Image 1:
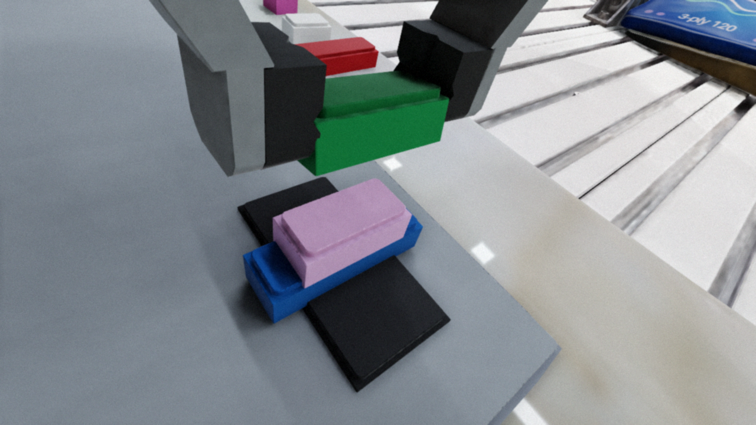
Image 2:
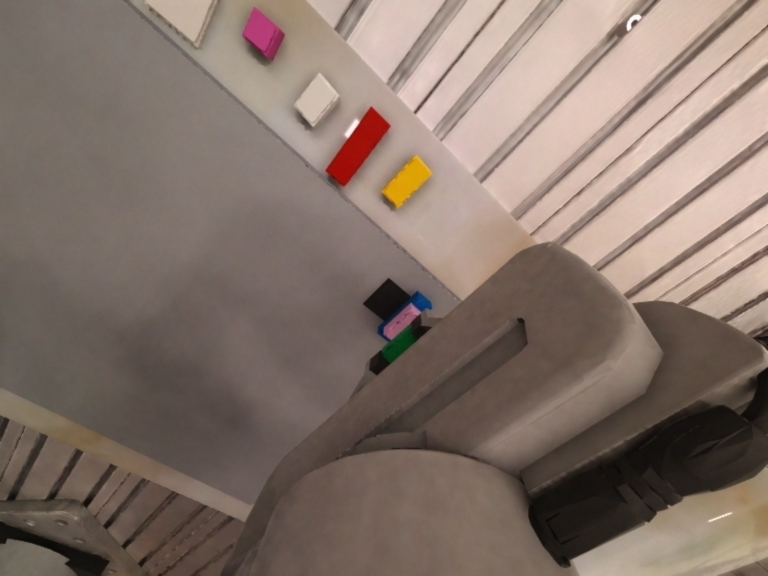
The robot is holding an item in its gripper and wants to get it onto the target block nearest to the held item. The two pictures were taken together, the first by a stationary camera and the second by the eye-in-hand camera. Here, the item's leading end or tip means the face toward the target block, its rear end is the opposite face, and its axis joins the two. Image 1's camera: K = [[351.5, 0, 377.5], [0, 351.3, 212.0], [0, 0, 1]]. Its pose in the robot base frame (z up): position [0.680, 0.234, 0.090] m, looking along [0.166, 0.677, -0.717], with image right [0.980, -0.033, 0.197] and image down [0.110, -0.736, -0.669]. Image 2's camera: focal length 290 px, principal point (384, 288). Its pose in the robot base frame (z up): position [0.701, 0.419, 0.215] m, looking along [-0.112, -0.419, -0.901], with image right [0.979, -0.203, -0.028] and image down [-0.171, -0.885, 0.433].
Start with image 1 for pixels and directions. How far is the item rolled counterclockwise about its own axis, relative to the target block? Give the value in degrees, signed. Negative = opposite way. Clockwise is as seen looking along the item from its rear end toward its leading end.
-1
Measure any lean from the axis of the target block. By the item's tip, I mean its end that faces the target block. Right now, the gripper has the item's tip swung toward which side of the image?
Right
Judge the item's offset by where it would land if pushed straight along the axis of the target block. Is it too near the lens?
No
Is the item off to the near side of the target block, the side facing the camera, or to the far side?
far
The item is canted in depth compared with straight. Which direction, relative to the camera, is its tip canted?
Toward the camera
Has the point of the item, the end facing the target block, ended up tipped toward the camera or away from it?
Toward the camera
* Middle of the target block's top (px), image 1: (347, 210)
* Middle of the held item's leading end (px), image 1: (362, 141)
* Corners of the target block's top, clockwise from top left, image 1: (278, 212), (377, 175), (409, 208), (308, 255)
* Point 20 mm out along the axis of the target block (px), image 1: (360, 145)
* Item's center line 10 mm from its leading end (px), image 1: (365, 93)
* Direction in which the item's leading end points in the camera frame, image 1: [-0.10, 0.81, 0.58]
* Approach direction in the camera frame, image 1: [-0.20, 0.67, 0.72]
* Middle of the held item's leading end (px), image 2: (405, 341)
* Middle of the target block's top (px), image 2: (404, 329)
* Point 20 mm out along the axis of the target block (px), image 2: (405, 345)
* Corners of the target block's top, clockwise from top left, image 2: (385, 335), (412, 311), (425, 322), (398, 345)
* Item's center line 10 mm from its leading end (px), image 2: (404, 348)
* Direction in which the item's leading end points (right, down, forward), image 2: [0.15, -0.27, 0.95]
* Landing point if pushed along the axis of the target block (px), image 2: (404, 326)
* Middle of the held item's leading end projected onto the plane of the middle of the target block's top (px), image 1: (349, 204)
